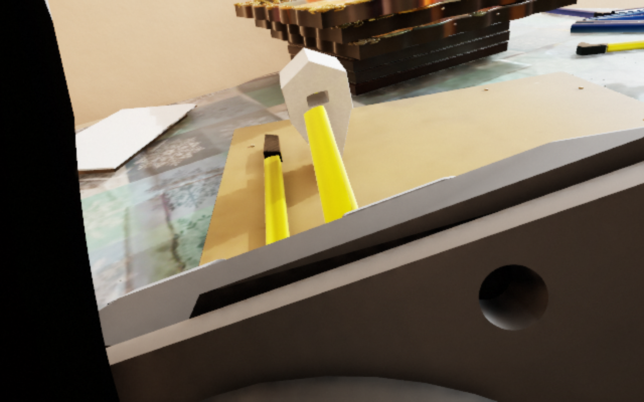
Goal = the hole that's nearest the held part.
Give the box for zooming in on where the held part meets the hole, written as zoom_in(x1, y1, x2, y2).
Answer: zoom_in(240, 60, 350, 170)
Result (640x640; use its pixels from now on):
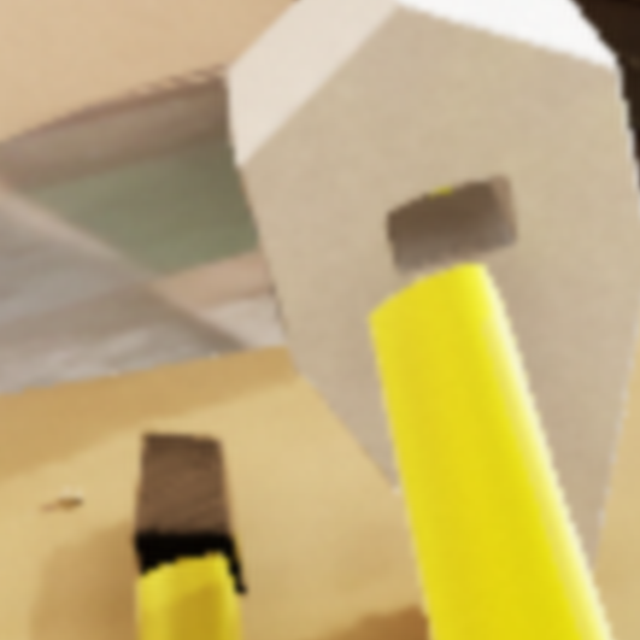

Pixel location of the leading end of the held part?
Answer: (433, 309)

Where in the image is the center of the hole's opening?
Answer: (452, 223)

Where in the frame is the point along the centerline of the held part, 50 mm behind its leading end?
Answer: (498, 562)

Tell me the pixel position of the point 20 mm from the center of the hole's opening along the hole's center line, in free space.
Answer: (473, 278)

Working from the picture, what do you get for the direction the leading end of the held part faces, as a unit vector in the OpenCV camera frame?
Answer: [-0.12, -0.60, 0.79]

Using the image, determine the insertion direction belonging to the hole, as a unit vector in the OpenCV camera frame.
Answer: [-0.11, -0.50, 0.86]

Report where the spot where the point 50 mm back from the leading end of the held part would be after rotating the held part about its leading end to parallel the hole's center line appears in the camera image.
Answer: (492, 495)

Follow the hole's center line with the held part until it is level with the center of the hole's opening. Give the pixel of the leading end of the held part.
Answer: (413, 245)

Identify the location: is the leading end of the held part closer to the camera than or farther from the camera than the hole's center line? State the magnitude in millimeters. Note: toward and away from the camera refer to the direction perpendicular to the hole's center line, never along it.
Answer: farther, 0.8 mm

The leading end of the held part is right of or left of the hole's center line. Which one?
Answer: left

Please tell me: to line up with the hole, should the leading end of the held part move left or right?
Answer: right

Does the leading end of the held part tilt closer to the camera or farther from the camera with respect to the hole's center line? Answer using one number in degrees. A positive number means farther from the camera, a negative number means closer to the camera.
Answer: -7

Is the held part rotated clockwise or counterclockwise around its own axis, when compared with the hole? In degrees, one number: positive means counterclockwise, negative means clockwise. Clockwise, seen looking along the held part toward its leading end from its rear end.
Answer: 13

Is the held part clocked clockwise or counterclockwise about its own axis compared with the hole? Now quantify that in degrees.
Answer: counterclockwise, 13 deg
